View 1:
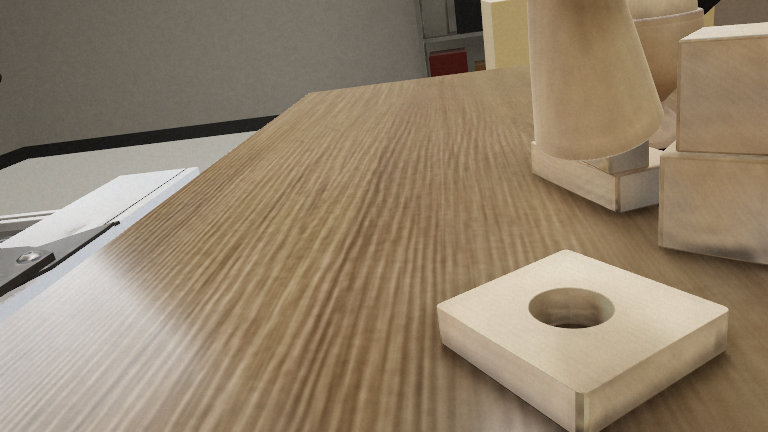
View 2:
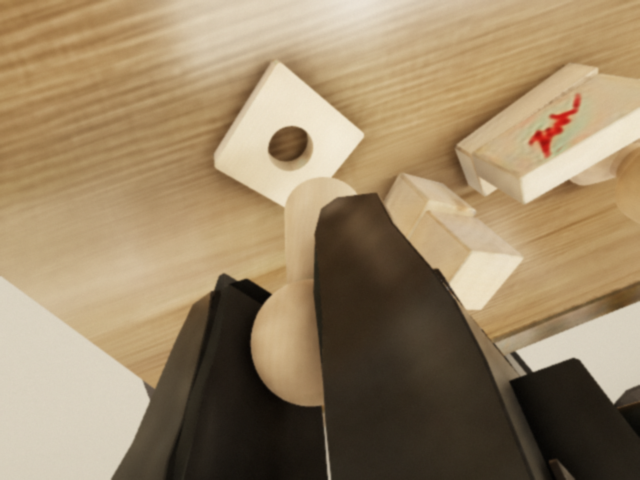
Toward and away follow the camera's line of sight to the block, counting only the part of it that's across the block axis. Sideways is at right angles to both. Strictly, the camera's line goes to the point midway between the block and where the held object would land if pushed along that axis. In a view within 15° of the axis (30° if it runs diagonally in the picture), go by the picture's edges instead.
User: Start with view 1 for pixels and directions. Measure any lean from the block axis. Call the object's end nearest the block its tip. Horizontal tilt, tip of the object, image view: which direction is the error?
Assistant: Right
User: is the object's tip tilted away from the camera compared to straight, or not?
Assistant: yes
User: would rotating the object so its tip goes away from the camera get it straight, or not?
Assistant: no
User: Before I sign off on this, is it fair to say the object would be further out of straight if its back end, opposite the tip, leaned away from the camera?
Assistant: No
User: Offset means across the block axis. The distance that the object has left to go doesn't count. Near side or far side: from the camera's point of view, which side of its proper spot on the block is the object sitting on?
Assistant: Far side
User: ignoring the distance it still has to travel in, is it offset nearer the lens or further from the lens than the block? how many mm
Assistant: further from the lens, 2 mm
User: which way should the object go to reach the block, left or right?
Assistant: left
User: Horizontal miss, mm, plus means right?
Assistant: 6 mm
